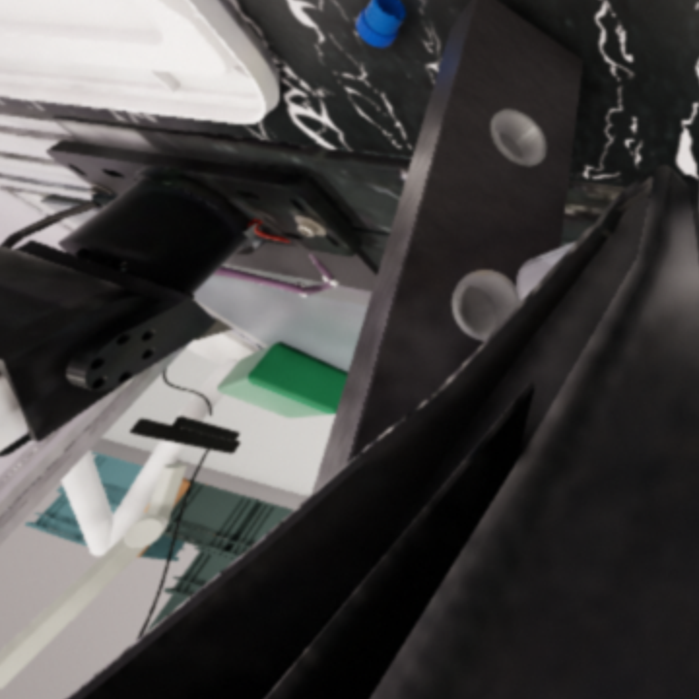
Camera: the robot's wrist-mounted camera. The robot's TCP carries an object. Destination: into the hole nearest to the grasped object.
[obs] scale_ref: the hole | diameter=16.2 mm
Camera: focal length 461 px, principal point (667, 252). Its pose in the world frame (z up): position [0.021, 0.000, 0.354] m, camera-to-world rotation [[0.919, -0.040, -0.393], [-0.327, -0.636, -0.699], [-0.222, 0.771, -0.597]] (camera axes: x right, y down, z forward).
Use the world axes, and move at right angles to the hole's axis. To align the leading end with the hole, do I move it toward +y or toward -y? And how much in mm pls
1.3 mm -y

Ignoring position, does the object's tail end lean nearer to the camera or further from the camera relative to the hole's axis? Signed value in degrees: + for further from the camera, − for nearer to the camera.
0

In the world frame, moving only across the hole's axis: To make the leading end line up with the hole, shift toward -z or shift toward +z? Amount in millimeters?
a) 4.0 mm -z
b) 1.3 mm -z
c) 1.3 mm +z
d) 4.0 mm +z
a

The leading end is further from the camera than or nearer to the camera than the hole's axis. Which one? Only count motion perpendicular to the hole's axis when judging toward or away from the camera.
nearer

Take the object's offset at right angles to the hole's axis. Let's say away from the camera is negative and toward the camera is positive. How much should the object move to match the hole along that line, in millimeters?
-4.1 mm

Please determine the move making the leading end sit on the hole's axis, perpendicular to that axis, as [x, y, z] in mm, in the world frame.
[0.6, -1.3, -4.0]

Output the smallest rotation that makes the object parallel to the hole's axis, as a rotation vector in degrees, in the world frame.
[-1, 2, 3]

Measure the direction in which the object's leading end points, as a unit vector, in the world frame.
[-0.94, -0.35, -0.03]

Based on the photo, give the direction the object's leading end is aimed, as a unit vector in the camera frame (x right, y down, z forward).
[-0.74, 0.23, 0.63]

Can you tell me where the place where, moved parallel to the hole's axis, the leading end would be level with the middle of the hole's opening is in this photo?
(477, 315)

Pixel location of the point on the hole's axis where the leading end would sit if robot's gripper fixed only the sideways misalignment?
(554, 274)

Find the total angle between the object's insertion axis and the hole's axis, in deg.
3
